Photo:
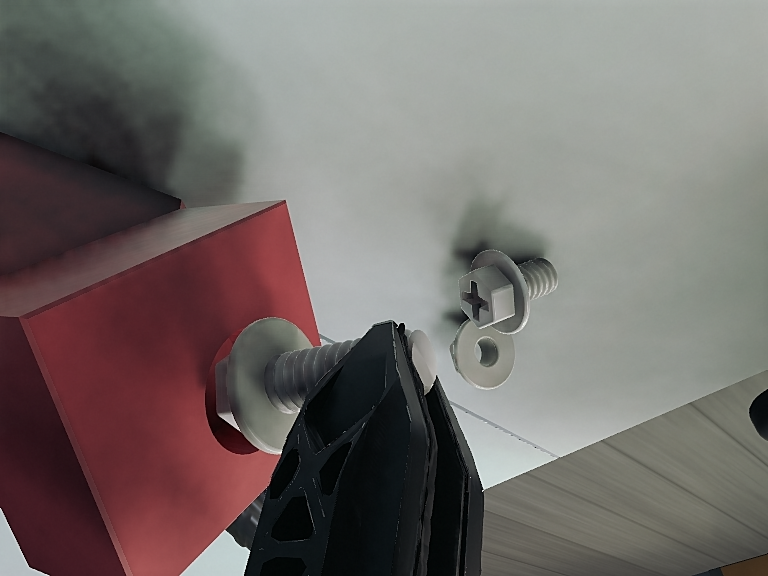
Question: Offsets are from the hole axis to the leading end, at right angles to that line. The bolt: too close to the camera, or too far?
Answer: Too close

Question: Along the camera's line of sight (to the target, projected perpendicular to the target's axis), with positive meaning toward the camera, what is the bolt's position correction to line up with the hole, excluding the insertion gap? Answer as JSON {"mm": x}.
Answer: {"mm": -10}

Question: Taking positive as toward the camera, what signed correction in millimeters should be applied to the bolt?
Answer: -10 mm

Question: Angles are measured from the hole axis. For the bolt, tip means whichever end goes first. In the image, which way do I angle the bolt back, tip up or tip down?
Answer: Tip up

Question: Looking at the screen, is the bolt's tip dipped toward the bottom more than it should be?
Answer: Yes

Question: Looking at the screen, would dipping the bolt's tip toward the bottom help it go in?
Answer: No
